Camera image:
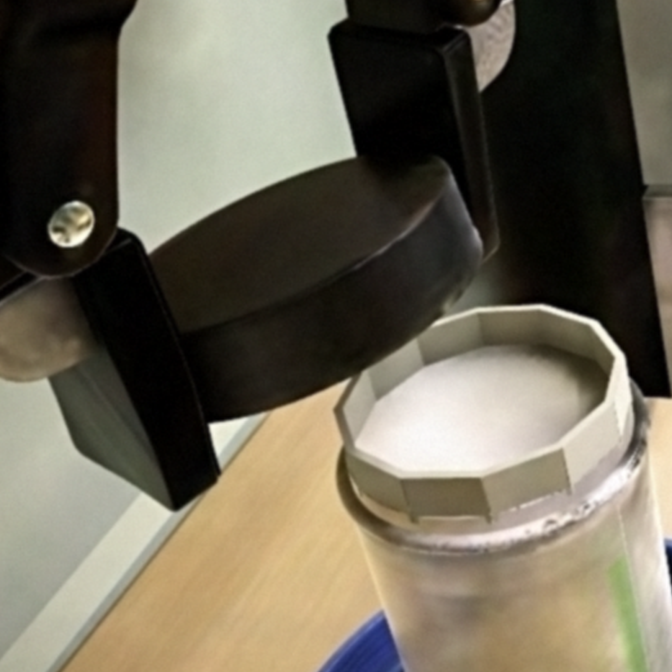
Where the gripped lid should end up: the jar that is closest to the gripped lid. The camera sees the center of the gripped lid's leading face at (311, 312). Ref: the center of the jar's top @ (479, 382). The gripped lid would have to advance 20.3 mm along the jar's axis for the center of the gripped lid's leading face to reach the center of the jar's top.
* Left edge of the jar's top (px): (335, 425)
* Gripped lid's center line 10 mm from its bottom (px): (280, 249)
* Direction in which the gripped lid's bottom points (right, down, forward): [0.33, 0.86, 0.40]
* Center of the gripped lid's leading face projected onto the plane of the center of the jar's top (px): (349, 430)
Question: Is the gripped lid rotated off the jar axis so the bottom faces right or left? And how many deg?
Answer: 9° right
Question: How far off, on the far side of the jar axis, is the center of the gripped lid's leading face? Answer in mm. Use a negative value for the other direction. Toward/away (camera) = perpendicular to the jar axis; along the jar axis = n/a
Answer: -2.2
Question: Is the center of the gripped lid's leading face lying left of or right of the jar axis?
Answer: Left
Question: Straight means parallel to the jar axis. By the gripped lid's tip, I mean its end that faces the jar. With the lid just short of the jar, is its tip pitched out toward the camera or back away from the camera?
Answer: Out toward the camera
